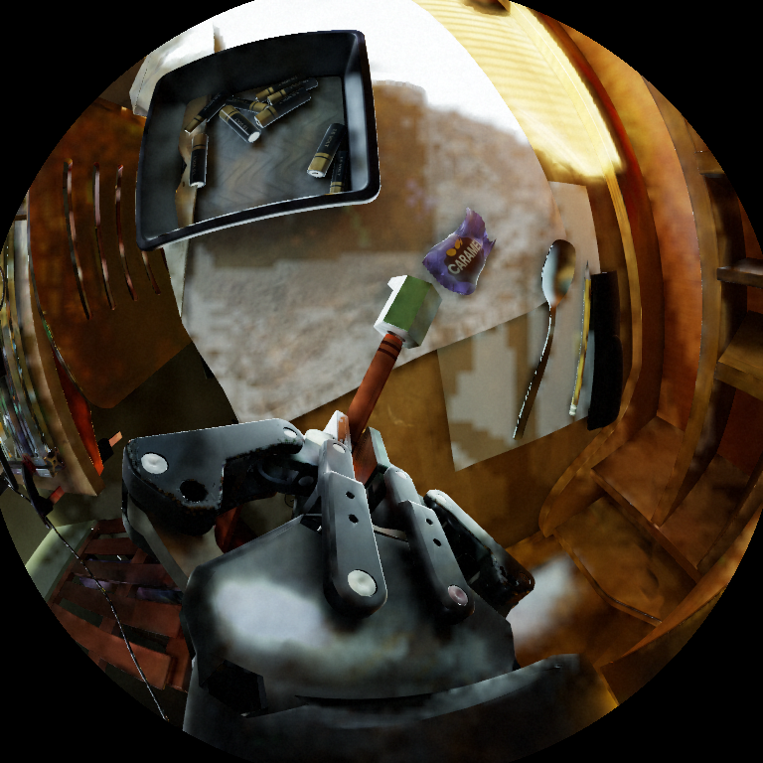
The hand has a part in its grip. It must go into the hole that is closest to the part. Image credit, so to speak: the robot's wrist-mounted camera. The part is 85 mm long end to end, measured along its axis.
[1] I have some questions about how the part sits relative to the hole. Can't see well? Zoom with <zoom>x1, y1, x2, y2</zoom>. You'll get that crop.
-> <zoom>340, 320, 440, 420</zoom>
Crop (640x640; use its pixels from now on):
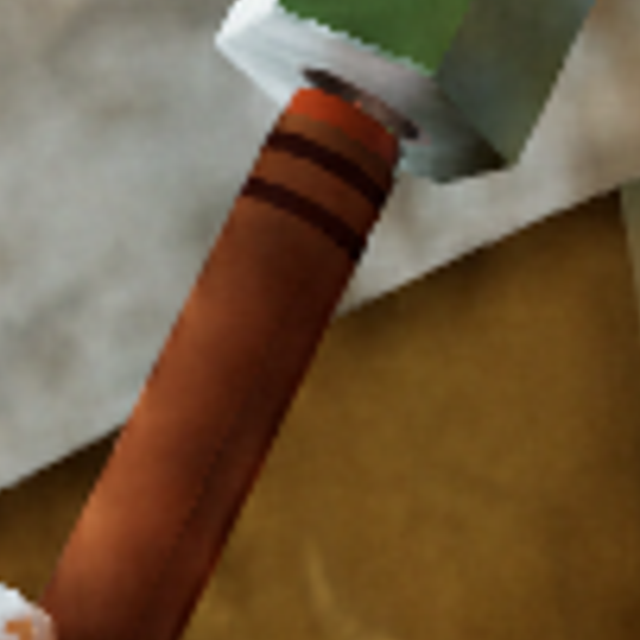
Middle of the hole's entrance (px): (361, 104)
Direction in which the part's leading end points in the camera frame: [0.42, -0.88, 0.22]
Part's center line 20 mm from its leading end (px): (258, 312)
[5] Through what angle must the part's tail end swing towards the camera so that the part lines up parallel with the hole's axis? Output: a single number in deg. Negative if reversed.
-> -4
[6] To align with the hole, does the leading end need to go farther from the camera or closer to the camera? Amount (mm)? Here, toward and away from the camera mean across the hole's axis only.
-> 2 mm farther
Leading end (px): (352, 118)
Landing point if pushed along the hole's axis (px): (362, 98)
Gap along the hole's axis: 2 mm
